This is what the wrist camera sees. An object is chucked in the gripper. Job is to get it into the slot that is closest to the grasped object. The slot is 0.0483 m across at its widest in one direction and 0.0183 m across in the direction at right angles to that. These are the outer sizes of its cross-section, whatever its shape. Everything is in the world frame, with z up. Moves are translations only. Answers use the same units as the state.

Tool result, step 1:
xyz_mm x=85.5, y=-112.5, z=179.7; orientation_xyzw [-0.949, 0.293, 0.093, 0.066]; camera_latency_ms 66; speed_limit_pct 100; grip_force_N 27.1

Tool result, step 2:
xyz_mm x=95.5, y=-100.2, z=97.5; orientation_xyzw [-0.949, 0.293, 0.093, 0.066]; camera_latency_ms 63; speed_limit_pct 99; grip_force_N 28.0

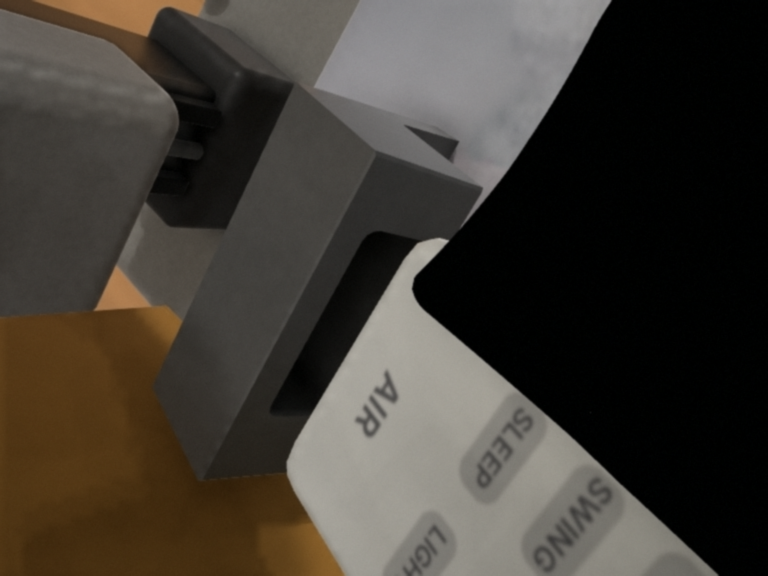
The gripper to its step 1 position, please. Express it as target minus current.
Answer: x=-10.0, y=-12.3, z=82.2
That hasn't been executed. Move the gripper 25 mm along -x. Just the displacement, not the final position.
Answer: x=-25.0, y=0.0, z=0.0
